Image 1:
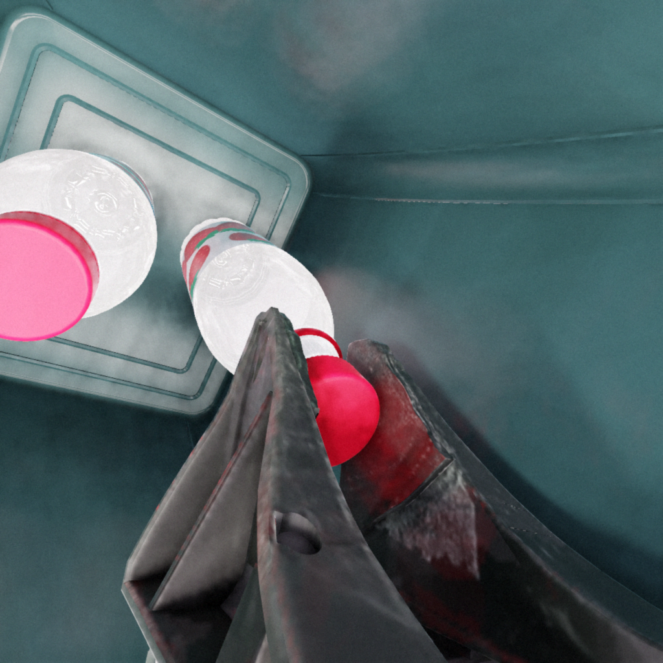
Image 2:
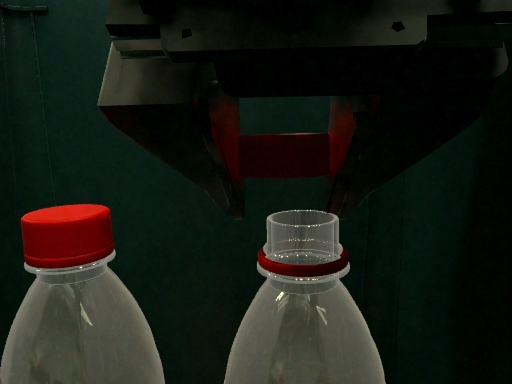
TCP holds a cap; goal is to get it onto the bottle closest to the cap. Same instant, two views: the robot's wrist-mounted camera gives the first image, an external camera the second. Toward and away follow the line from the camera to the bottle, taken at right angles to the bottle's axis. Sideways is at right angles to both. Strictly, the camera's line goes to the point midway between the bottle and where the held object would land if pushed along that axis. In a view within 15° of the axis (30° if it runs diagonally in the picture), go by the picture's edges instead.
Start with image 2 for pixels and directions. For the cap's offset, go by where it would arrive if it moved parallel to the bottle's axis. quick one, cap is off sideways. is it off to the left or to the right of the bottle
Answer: to the left
